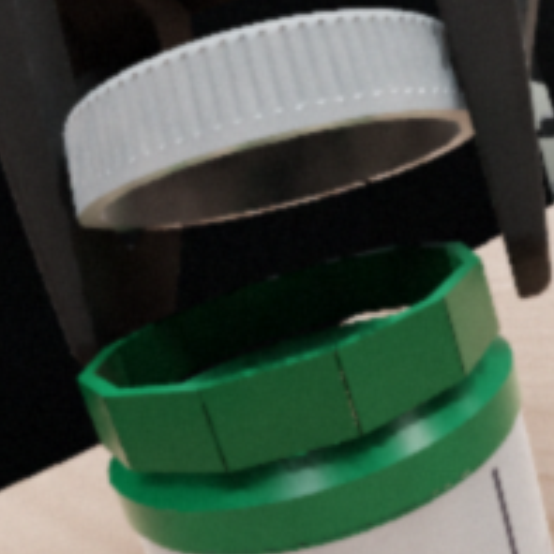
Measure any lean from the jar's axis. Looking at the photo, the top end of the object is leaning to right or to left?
right
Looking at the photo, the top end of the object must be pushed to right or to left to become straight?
left
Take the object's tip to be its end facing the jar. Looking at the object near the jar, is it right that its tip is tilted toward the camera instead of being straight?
Yes
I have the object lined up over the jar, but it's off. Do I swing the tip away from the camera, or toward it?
Away from the camera.
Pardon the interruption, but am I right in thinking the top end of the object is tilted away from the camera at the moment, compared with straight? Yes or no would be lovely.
Yes
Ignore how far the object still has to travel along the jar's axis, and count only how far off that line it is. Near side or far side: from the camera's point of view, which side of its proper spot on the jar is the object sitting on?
Far side
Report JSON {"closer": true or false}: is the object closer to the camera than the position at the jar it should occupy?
{"closer": false}
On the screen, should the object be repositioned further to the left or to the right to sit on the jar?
It should be repositioned further to the left.
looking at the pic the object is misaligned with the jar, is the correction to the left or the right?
to the left
